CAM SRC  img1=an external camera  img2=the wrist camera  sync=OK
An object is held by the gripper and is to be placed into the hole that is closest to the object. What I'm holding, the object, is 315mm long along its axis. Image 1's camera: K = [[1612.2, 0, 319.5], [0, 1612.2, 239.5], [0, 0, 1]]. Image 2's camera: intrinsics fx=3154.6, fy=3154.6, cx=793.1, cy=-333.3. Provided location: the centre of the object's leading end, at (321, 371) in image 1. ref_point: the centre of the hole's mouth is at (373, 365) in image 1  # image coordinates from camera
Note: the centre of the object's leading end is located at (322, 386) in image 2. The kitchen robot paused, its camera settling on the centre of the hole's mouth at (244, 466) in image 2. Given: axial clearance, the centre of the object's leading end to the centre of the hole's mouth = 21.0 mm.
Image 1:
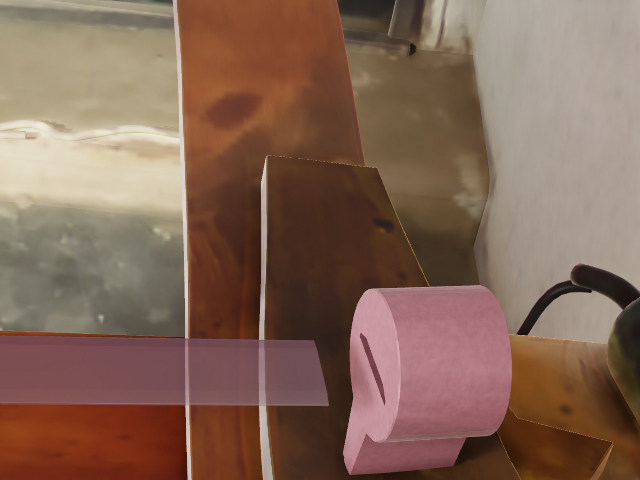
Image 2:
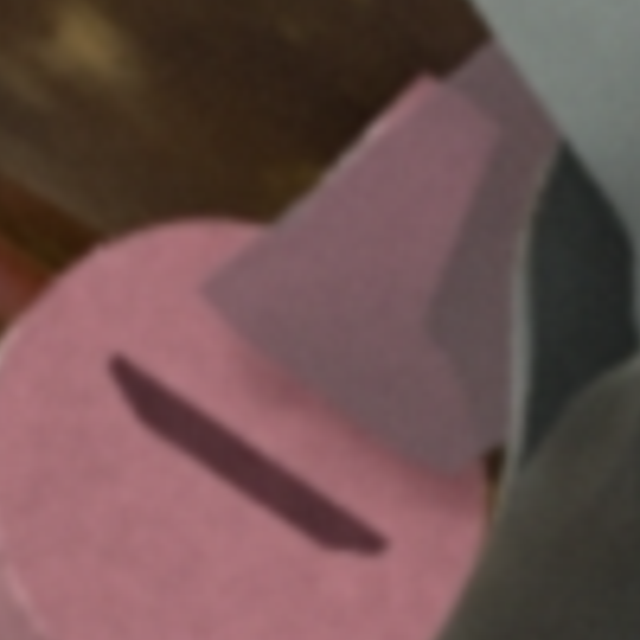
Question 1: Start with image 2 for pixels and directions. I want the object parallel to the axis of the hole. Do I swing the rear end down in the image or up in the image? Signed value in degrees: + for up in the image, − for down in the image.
2
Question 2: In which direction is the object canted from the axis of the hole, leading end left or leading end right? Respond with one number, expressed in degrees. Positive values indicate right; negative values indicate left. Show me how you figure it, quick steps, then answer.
Leading end at (322, 386)
30 mm back along its center line: (449, 294)
If it were straight, that would be at (434, 280)
The difference has a component of 15.8 px right
At about 9.19 px/mm, that's 15.8 / 9.19 = 1.7 mm
Its rear end leans asin(1.7 / 30) = 3° that way, so its leading end points left
Answer: -3
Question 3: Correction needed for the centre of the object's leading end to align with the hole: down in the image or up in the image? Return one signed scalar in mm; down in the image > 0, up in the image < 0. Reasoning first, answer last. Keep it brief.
Leading end at (322, 386), hole at (244, 466)
Gap along the axis ≈ 21.0 mm
Pushed straight in, it lands at (251, 452)
Its miss has a component of 15.4 px up in the image
Scale that way ≈ 8.45 px/mm
Offset = 15.4 / 8.45 = 1.8 mm
Answer: 1.8
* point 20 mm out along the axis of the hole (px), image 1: (324, 367)
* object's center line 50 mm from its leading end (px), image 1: (194, 370)
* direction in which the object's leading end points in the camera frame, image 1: [0.97, 0.03, 0.25]
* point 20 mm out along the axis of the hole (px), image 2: (311, 404)
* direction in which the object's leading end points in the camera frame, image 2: [-0.54, 0.47, 0.70]
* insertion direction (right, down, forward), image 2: [-0.49, 0.52, 0.70]
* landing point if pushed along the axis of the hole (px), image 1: (372, 369)
